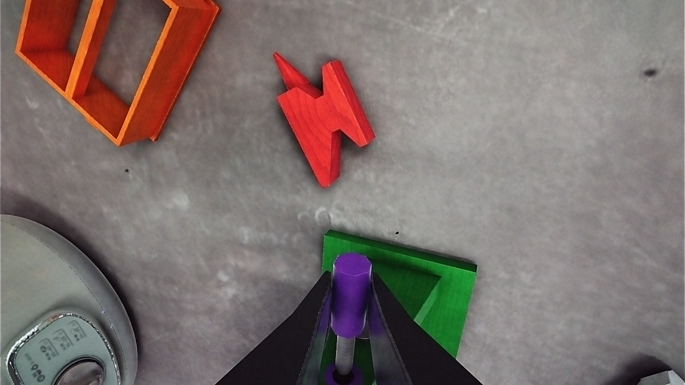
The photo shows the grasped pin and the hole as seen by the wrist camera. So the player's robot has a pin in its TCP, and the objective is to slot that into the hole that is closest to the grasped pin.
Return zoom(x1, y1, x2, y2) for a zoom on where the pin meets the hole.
zoom(300, 285, 400, 385)
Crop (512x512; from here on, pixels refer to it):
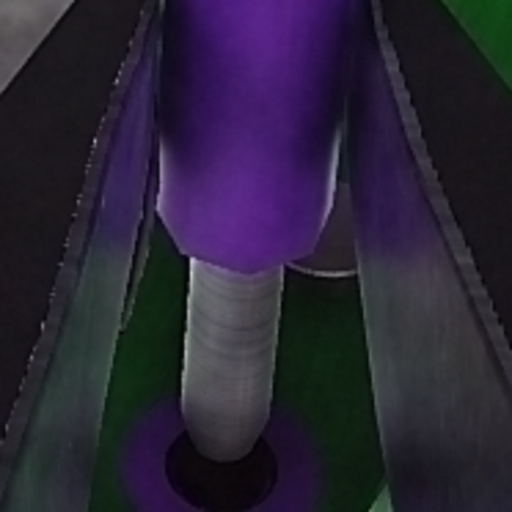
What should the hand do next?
Swing the pin's rear end 6° to the far side, pivoting on its leading end. Shift the pin 2.8 mm to the near side. Then guide it straight in.
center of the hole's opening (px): (221, 467)
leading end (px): (222, 435)
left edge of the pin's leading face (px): (186, 432)
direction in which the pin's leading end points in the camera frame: [-0.06, 0.87, 0.48]
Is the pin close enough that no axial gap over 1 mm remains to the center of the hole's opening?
yes
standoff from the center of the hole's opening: 0.8 mm
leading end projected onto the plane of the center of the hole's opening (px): (222, 442)
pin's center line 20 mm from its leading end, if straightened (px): (235, 263)
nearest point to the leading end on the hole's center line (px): (222, 460)
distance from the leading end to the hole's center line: 2.8 mm
